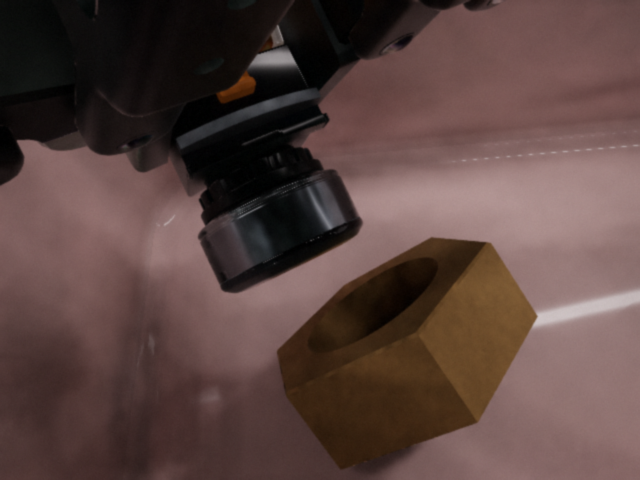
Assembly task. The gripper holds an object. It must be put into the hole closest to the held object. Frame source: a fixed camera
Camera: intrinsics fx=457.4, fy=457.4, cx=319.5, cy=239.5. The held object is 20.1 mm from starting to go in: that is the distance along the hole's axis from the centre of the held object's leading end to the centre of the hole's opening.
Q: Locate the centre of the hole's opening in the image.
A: [370, 302]
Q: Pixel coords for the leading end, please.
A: [298, 265]
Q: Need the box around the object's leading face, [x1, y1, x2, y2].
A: [230, 233, 363, 298]
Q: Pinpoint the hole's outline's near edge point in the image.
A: [388, 322]
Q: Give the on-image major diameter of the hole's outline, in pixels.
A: 155
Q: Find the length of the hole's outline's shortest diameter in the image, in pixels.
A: 46
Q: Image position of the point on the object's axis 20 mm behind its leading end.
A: [259, 185]
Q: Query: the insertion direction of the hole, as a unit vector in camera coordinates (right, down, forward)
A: [0.56, 0.82, 0.12]
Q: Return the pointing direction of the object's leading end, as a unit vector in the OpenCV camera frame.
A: [0.44, 0.90, -0.02]
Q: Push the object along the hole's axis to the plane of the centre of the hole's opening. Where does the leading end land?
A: [348, 336]
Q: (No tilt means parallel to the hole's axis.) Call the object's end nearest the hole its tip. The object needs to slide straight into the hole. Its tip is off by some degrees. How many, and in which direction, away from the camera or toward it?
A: 8 degrees, toward the camera.
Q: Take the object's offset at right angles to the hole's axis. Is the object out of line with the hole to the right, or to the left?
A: left
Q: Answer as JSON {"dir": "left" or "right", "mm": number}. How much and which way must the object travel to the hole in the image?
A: {"dir": "right", "mm": 9.2}
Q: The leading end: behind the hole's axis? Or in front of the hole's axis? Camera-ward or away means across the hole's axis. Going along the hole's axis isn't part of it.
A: In front
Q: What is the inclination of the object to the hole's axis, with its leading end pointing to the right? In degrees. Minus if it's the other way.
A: -9
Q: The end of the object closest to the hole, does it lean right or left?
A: It leans left.
